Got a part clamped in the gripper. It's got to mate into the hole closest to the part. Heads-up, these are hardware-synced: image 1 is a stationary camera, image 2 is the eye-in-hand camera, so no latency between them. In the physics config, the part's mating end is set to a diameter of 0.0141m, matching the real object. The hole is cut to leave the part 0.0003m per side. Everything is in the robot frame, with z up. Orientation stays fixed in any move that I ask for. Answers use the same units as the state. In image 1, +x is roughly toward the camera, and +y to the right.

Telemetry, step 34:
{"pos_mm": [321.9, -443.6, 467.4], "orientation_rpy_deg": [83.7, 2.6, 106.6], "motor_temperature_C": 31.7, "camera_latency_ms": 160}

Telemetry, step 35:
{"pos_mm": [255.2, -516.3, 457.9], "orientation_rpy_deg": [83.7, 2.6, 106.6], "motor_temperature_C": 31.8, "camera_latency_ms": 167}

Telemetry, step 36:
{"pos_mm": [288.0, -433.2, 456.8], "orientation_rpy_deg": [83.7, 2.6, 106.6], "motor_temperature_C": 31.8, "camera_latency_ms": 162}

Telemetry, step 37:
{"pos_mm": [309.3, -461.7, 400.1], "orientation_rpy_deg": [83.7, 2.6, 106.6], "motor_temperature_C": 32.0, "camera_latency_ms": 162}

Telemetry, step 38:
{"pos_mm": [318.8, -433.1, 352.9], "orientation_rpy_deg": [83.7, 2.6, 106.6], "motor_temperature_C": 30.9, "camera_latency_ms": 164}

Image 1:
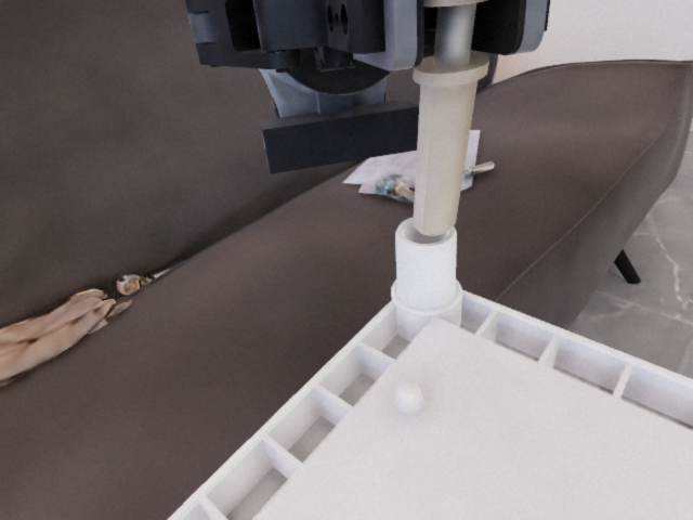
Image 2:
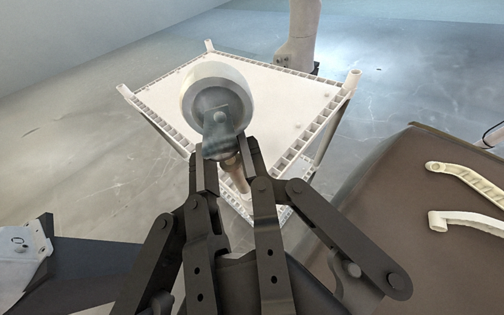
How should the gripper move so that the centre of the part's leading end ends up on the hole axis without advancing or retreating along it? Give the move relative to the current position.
[-3.1, -2.3, 0.0]
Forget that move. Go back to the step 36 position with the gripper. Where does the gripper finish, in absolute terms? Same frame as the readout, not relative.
[288.0, -433.2, 456.8]
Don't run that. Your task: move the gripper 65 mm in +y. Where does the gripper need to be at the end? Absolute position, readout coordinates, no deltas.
[318.8, -368.1, 352.9]
